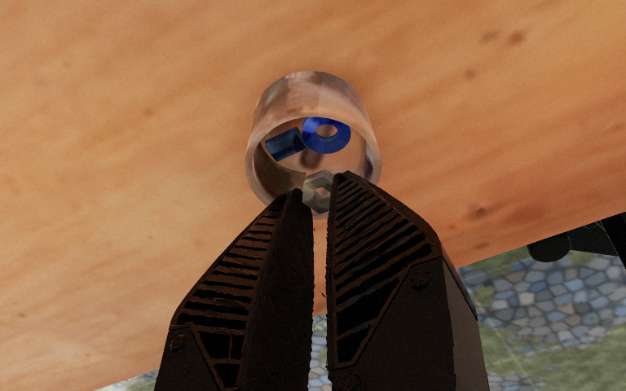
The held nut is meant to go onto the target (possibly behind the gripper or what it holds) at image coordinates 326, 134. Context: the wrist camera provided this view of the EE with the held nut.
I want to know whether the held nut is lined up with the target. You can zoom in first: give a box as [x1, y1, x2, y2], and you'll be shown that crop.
[280, 90, 410, 220]
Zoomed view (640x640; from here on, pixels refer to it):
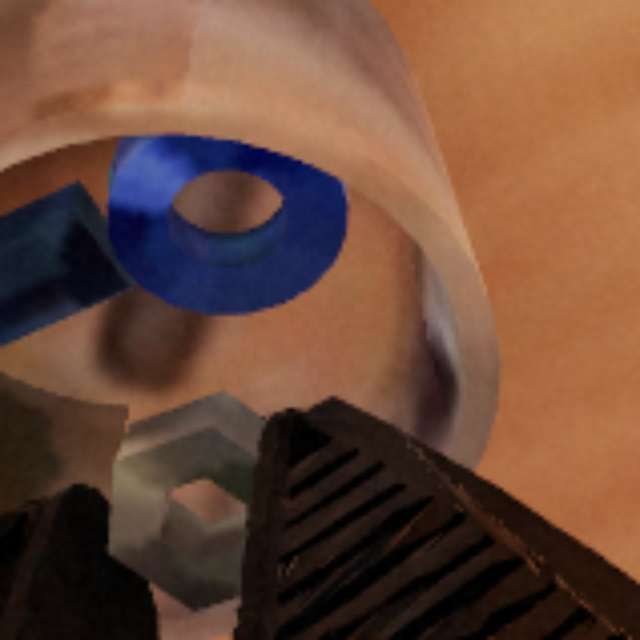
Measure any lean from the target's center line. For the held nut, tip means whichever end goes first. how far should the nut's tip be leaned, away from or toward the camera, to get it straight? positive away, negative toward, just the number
-14°
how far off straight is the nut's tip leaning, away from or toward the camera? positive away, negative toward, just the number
+14°
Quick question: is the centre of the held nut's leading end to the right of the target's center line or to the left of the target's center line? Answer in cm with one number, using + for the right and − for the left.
-0.07
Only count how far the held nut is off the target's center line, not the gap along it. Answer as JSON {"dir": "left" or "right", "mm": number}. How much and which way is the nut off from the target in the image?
{"dir": "left", "mm": 0.7}
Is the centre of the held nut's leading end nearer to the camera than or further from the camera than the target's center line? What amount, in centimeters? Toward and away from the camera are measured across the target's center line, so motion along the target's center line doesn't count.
0.64 cm further
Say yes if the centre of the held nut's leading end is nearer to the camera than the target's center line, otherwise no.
No
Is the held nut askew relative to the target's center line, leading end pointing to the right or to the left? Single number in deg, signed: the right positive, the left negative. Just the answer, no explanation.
+9
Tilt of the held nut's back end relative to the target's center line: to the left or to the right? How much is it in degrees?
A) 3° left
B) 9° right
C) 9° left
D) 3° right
C
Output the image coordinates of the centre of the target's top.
(227, 220)
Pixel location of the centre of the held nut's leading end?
(215, 482)
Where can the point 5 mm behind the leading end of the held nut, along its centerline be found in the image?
(202, 521)
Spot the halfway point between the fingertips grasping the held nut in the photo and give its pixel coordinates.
(212, 488)
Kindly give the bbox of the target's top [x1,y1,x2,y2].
[107, 119, 348, 315]
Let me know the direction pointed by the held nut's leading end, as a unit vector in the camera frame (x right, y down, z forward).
[0.17, -0.48, 0.86]
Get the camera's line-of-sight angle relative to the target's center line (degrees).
36
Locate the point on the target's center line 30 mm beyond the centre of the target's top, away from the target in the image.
(226, 528)
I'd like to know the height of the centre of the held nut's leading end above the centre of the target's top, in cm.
1.89
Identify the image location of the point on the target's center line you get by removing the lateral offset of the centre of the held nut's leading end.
(226, 404)
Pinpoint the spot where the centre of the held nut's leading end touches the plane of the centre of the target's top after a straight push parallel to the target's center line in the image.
(216, 297)
